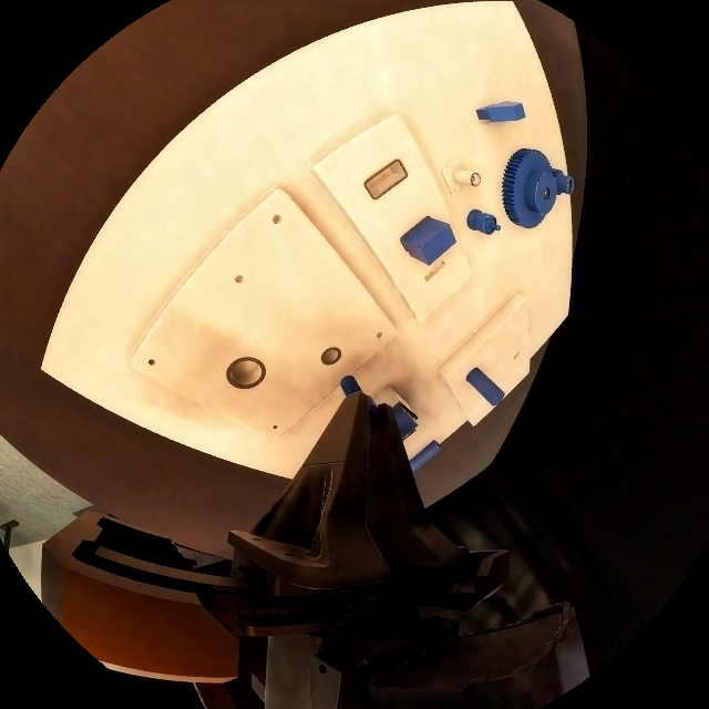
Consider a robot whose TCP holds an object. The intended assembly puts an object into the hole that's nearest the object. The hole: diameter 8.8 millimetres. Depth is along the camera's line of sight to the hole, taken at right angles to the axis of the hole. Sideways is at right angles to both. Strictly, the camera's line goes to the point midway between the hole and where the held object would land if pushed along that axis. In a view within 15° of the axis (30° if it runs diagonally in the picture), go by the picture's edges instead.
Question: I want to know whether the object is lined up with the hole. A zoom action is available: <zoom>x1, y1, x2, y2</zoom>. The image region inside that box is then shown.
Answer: <zoom>300, 310, 420, 430</zoom>
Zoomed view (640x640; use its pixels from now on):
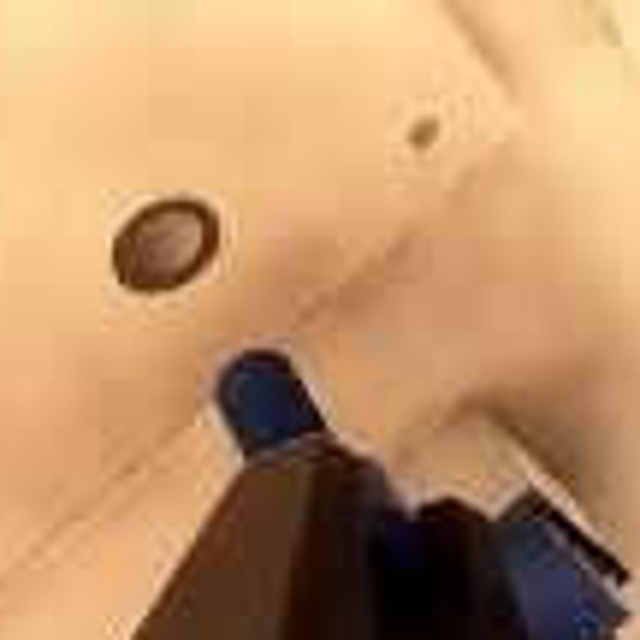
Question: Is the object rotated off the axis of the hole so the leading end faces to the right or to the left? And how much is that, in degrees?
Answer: Right, 2°
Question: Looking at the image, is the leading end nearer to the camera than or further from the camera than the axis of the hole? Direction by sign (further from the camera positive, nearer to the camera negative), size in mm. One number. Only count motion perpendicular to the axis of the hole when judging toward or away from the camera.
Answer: 0
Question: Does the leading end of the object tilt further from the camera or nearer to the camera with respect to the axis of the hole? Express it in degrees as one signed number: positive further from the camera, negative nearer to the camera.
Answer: 10
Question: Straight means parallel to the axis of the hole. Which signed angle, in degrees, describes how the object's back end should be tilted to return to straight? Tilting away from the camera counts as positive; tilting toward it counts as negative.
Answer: +10°
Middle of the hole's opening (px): (166, 247)
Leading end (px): (253, 383)
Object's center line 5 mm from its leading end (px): (269, 412)
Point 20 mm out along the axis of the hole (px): (238, 364)
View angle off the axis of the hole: 42°
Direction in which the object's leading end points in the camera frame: [-0.32, -0.48, 0.82]
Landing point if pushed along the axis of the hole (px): (167, 244)
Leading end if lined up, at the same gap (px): (251, 385)
